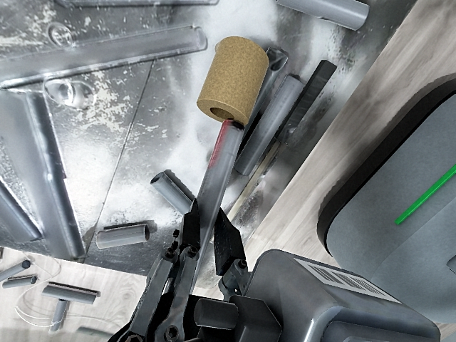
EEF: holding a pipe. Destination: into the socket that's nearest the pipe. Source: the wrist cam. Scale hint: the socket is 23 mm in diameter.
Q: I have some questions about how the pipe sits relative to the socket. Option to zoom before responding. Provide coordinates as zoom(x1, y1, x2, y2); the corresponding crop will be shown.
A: zoom(160, 90, 290, 220)
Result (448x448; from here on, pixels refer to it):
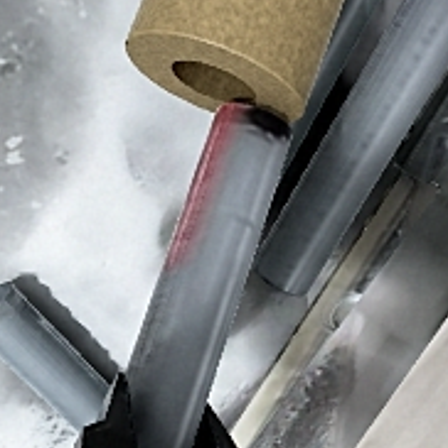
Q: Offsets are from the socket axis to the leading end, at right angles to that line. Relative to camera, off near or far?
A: Far
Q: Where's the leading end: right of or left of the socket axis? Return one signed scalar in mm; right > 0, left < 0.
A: 14
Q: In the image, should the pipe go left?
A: Yes
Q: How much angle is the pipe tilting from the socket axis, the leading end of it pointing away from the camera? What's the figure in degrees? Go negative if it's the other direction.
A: 6
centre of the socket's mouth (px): [213, 83]
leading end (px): [254, 124]
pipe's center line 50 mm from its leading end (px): [196, 298]
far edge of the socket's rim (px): [210, 97]
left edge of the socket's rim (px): [171, 66]
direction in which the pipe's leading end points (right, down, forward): [0.30, -0.93, 0.19]
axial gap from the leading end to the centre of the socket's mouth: 3 mm
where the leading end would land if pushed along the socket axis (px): [258, 112]
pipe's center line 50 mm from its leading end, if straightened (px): [190, 298]
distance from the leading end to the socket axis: 16 mm
